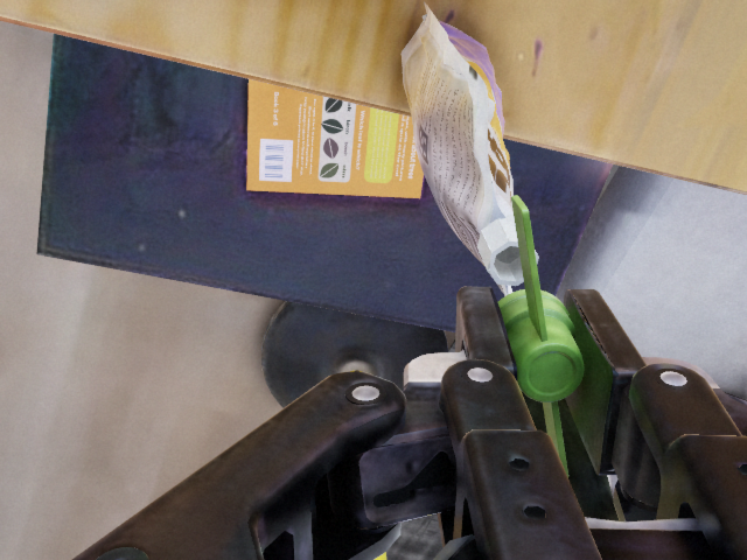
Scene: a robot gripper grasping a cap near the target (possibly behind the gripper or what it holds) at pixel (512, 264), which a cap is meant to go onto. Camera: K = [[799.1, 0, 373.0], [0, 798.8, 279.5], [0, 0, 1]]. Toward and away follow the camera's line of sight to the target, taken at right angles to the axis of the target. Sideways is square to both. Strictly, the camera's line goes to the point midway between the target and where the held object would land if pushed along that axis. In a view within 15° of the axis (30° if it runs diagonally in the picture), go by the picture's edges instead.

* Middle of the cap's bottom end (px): (525, 327)
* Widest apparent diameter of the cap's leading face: 87 px
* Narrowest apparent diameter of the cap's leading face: 75 px
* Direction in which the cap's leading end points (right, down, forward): [-0.07, -0.39, 0.92]
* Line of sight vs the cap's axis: 30 degrees
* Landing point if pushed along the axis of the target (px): (500, 269)
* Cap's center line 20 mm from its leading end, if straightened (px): (551, 385)

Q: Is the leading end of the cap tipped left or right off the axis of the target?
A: Left

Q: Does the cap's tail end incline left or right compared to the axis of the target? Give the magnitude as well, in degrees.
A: Right, 3 degrees

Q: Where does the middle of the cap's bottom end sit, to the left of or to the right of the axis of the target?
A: Left

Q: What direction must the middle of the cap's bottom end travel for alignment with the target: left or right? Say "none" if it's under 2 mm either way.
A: Right

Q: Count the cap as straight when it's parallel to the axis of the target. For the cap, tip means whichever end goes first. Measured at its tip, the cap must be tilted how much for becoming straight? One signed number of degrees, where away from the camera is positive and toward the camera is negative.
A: -7°

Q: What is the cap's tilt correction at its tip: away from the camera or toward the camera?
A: The tip needs 7° toward the camera.
